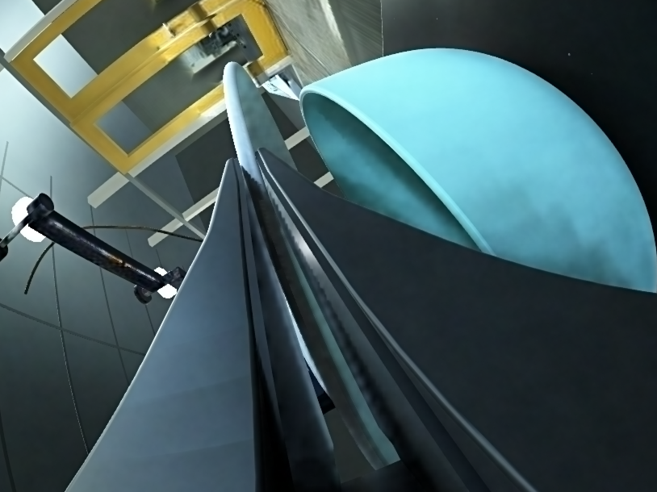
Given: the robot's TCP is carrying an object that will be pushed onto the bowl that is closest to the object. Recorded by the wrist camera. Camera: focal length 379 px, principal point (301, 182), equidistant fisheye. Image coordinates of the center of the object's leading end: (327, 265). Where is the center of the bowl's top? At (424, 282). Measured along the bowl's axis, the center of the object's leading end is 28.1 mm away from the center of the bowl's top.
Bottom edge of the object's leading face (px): (401, 451)
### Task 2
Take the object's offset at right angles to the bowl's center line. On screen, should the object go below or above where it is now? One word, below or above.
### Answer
below
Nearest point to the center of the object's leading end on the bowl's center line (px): (366, 324)
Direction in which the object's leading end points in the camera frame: [0.92, -0.38, -0.05]
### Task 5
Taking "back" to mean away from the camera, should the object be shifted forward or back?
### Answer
forward
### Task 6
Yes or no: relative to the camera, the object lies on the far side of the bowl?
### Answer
Yes
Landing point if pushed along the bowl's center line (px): (378, 229)
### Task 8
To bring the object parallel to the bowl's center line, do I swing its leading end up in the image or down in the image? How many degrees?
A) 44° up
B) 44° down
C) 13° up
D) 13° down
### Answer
C
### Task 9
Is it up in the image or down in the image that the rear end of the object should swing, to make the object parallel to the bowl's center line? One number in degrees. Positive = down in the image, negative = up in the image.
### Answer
13
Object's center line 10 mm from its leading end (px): (307, 274)
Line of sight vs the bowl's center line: 82°
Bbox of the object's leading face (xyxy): [233, 60, 404, 478]
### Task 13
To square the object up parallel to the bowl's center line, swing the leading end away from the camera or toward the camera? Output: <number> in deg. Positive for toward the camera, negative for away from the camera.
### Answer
0
